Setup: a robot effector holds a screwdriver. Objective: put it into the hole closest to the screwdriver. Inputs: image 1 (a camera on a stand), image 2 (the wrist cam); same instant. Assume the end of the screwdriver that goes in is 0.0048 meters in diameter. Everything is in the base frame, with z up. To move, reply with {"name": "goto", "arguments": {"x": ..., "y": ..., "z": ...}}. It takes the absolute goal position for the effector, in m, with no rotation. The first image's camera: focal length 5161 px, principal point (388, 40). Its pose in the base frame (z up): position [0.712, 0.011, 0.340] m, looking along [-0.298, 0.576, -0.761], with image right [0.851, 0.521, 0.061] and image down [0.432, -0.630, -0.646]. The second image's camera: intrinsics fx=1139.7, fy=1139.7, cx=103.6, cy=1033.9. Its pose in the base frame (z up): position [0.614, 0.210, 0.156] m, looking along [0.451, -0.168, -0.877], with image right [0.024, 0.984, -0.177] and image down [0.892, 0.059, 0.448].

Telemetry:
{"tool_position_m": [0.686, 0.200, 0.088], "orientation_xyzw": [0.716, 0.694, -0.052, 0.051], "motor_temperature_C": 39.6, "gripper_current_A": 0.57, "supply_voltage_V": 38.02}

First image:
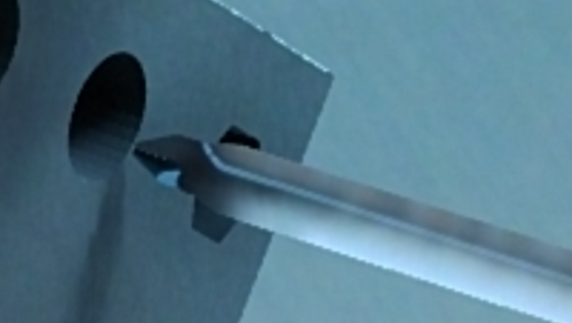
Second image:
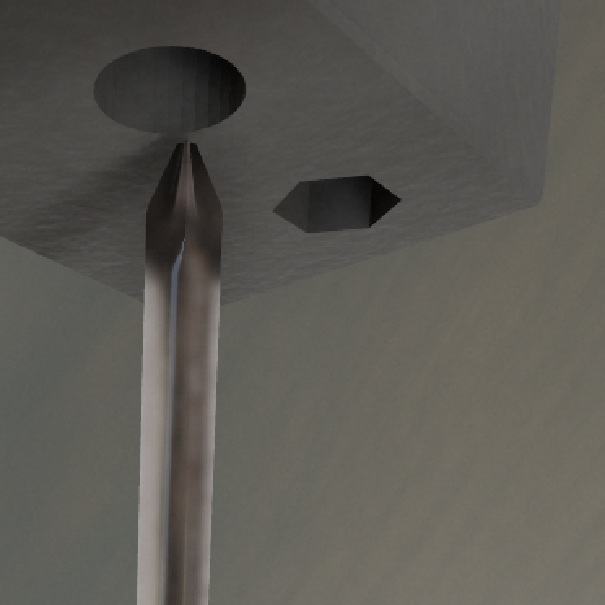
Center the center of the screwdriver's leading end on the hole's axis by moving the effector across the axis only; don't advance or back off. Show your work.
Now at [0.686, 0.200, 0.088]
Move by [-0.001, -0.001, 0.003]
x: 0.686 - 0.001 = 0.685
y: 0.200 - 0.001 = 0.199
z: 0.088 + 0.003 = 0.091
Answer: {"name": "goto", "arguments": {"x": 0.685, "y": 0.199, "z": 0.091}}
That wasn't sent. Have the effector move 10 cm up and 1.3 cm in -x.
{"name": "goto", "arguments": {"x": 0.673, "y": 0.200, "z": 0.188}}
